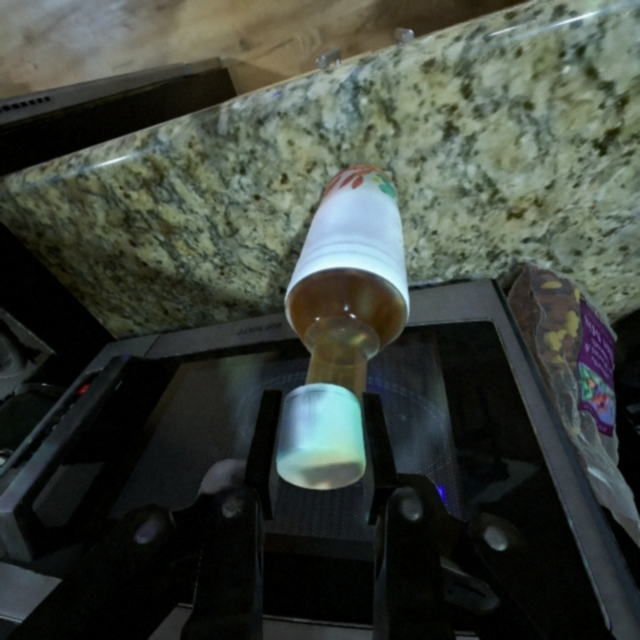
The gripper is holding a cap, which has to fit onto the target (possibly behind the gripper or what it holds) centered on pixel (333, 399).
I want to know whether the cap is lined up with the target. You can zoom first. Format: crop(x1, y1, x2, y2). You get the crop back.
crop(230, 370, 400, 540)
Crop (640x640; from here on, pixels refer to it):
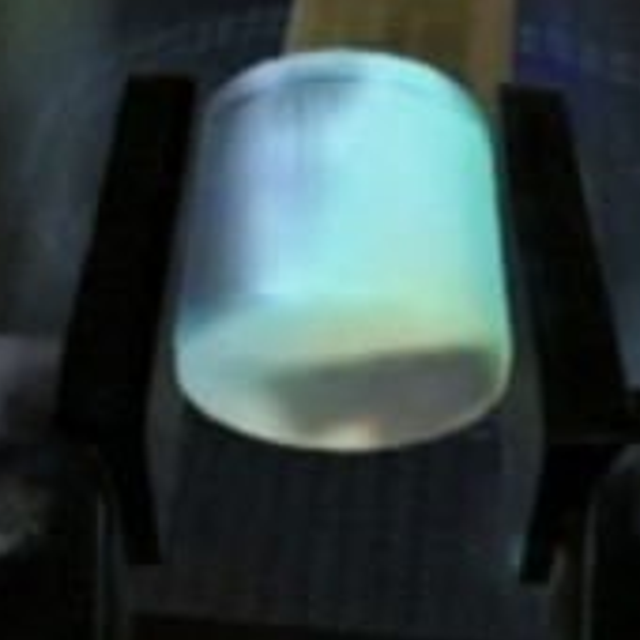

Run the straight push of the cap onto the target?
No. Tilt the cap's tail end 6.7 deg left and 4.3 deg farther from the camera, pivoting on its leading end. Move the cap 4 mm right. Then slide it straight on.
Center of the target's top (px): [389, 111]
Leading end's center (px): [344, 143]
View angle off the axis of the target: 57.6 deg
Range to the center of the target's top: 12.9 cm
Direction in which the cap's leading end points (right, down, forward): [0.02, -0.64, 0.77]
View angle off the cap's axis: 55.2 deg
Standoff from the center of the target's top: 5 mm
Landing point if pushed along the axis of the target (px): [350, 102]
